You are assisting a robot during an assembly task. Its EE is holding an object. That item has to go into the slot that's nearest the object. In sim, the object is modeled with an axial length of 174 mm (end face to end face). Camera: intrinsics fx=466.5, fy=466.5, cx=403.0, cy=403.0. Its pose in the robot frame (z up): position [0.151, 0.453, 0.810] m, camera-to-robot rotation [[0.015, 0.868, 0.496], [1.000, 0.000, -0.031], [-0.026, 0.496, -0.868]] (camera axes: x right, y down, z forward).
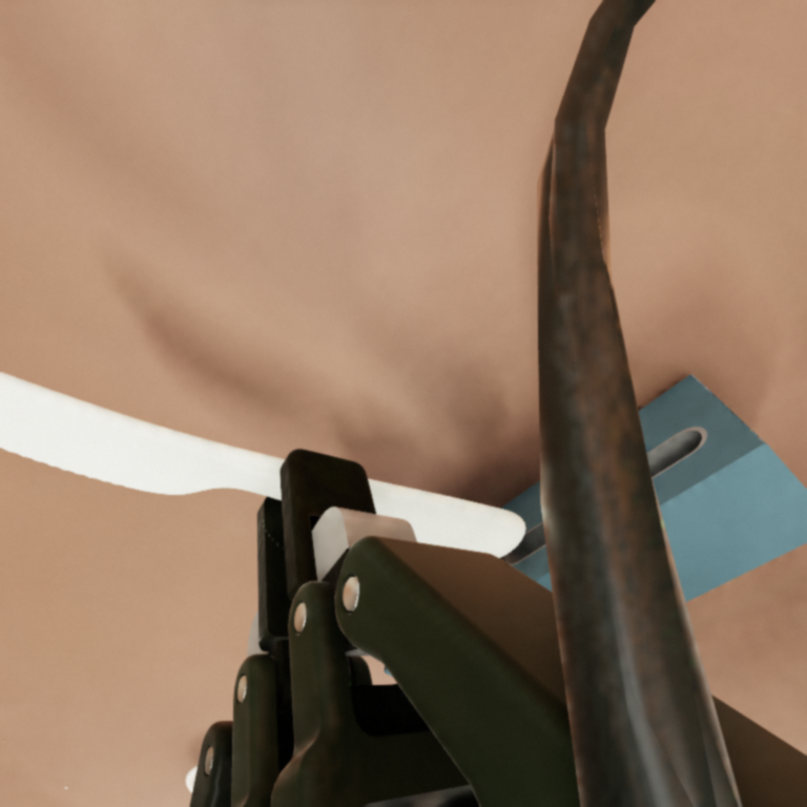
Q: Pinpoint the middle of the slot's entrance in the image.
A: (532, 540)
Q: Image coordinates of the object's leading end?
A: (514, 543)
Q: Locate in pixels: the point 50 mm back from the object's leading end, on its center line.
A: (389, 508)
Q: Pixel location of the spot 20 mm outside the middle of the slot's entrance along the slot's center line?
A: (493, 511)
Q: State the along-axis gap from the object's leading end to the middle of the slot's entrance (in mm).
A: 8 mm
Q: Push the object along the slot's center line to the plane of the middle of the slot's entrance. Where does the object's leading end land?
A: (530, 555)
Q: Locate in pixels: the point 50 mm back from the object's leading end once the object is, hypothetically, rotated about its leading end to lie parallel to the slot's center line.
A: (404, 461)
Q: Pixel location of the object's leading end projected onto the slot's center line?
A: (517, 528)
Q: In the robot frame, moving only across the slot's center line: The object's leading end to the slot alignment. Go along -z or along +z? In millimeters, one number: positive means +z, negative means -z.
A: -5
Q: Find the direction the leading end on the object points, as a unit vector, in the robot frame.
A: [0.52, 0.82, -0.24]
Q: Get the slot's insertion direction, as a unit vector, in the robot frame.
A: [0.68, 0.73, 0.00]
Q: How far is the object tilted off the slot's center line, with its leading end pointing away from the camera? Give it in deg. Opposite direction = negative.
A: +8
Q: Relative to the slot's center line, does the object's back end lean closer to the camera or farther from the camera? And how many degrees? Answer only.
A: closer, 8 deg
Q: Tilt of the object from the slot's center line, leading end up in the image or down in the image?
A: up
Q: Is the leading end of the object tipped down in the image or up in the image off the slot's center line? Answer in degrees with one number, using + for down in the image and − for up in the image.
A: -16
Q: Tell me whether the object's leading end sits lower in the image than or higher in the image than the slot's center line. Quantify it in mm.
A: lower, 4 mm
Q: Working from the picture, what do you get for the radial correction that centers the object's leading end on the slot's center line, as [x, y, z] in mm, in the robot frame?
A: [-1.7, 1.6, -5.0]
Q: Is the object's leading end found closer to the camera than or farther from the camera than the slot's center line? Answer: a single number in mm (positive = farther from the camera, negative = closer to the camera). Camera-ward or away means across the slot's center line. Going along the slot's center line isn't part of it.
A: -3
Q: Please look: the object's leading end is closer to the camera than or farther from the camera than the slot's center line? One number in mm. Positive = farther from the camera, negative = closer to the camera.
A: -3
